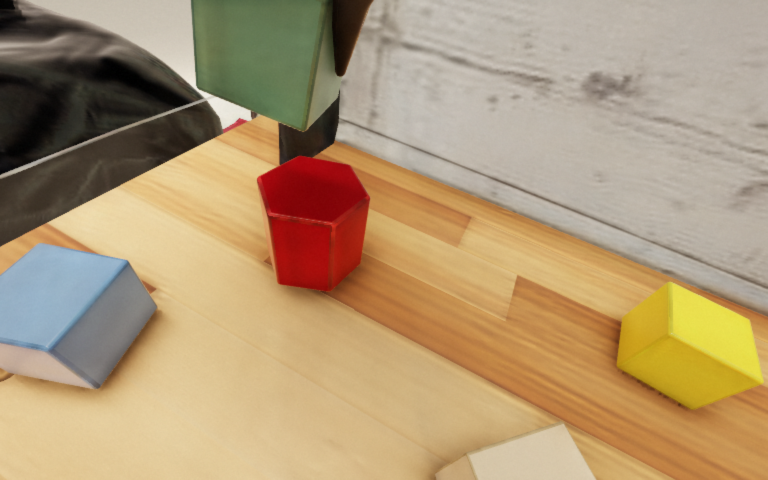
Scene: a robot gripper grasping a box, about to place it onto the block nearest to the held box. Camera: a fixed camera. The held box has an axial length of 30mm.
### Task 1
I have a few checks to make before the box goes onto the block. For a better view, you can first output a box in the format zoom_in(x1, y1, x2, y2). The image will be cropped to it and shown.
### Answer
zoom_in(100, 0, 470, 370)
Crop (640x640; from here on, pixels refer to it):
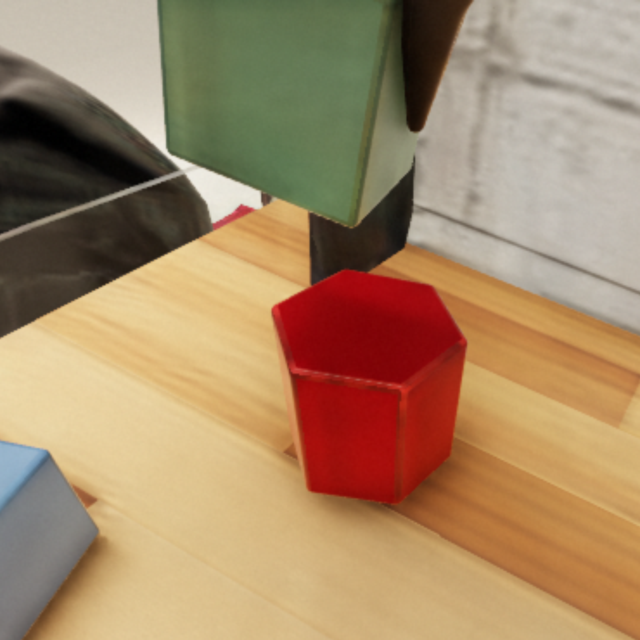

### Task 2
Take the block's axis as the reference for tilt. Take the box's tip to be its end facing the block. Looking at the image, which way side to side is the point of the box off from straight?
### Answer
Left

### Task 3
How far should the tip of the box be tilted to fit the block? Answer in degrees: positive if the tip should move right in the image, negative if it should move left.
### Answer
+10.2°

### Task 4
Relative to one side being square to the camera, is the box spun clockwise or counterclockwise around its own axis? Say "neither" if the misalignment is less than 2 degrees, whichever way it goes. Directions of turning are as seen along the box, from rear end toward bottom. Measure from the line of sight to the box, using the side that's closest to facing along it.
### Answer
Clockwise

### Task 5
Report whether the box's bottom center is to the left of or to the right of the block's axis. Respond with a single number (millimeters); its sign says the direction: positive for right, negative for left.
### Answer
-11

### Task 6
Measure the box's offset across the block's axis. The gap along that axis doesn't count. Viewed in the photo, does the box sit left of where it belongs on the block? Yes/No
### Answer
Yes

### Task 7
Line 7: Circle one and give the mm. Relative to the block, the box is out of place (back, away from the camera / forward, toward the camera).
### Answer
Forward, toward the camera, 1 mm

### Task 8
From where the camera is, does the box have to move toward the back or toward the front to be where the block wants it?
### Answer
back

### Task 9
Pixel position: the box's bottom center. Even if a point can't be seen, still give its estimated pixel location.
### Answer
(302, 164)

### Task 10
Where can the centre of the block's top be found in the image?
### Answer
(369, 322)

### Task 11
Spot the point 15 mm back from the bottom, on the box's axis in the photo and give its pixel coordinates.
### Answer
(312, 65)

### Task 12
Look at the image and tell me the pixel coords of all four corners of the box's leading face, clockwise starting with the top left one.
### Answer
(162, 155), (261, 108), (411, 171), (353, 232)

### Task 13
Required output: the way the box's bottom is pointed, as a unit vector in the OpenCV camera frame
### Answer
[-0.31, 0.68, 0.66]

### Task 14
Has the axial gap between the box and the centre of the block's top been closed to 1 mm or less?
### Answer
No

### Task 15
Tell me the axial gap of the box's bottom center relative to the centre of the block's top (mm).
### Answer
34

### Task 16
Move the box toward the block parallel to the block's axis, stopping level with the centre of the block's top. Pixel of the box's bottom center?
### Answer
(317, 326)
